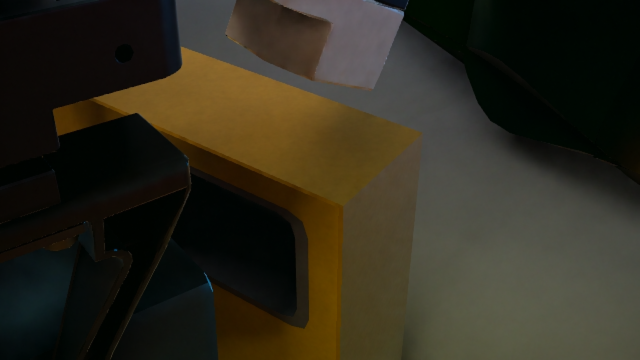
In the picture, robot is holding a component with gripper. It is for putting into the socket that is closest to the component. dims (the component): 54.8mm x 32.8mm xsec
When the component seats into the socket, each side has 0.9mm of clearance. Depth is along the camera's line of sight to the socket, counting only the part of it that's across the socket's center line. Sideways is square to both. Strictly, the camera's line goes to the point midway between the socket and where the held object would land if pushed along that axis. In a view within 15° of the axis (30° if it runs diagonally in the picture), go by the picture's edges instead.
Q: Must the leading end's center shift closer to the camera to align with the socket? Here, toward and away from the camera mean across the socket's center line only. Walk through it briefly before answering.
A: Leading end at [167, 270], socket at [210, 231]
Gap along the axis ≈ 17.8 mm
Pushed straight in, it lands at [215, 232]
Its miss has a component of 3.4 px closer to the camera
Scale that way ≈ 2.05 px/mm
Offset = 3.4 / 2.05 = 1.7 mm
Answer: no
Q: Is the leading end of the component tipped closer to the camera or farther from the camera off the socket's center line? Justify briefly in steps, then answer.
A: If it were straight, the component would be seen about 62° from end-on
It's seen about 72° from end-on
Its back end leans 72 - 62 = 10° farther from the camera, so its leading end points closer to the camera
Answer: closer
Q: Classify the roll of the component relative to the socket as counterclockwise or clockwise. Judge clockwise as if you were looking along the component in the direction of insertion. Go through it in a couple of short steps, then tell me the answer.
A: Across its leading end, its midline runs from [161, 220] to [172, 316]
Matched to the socket, that would run from [163, 222] to [171, 315]
So it's rolled about 3° counterclockwise
Answer: counterclockwise
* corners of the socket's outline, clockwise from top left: [125, 143], [294, 220], [297, 322], [143, 240]
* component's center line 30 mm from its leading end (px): [48, 319]
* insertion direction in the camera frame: [0.58, -0.49, 0.66]
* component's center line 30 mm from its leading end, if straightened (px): [71, 347]
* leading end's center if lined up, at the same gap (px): [162, 269]
